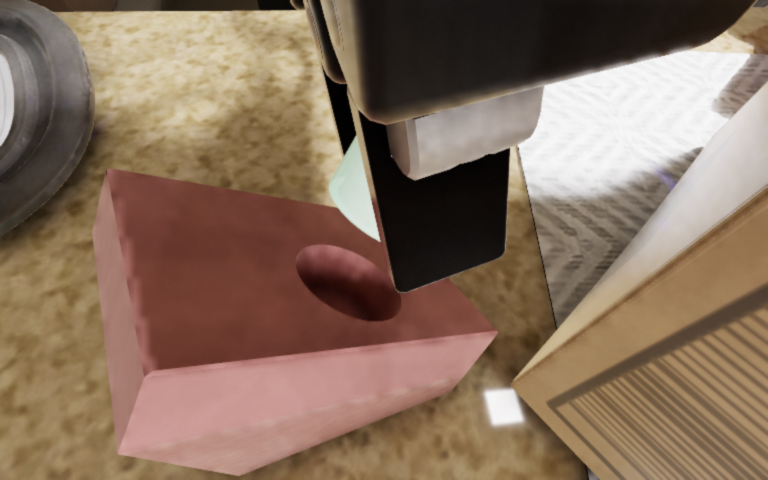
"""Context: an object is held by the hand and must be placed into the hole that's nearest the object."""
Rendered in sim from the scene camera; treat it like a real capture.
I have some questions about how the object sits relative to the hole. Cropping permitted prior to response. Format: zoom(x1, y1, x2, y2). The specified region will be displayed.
zoom(240, 130, 520, 410)
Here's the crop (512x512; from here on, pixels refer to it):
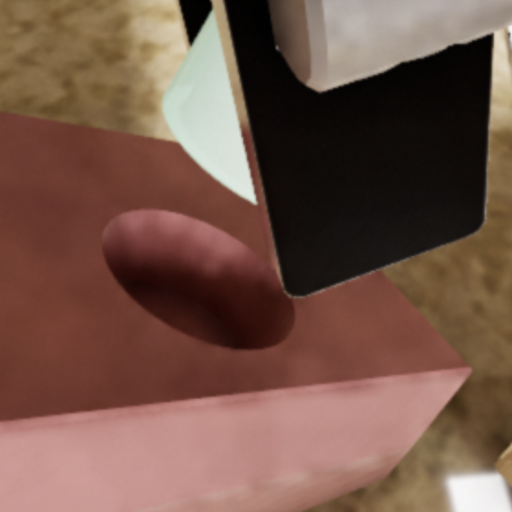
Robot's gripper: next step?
Swing the object's rear end 5 degrees left and 2 degrees to the far side, pivoting on its leading end. Move the object 1.5 mm right and 0.9 mm to the far side. Then guide it straight in.
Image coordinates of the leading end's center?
(255, 153)
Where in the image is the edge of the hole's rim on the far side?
(224, 232)
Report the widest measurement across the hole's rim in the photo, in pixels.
213 px
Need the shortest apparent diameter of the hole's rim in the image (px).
108 px
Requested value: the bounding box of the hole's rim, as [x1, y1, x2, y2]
[101, 209, 295, 350]
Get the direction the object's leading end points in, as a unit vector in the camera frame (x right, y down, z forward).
[-0.52, 0.74, 0.42]
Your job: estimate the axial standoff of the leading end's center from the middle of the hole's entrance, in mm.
17.7 mm
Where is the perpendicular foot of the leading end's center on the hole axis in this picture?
(267, 157)
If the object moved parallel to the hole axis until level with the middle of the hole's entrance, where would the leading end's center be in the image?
(189, 271)
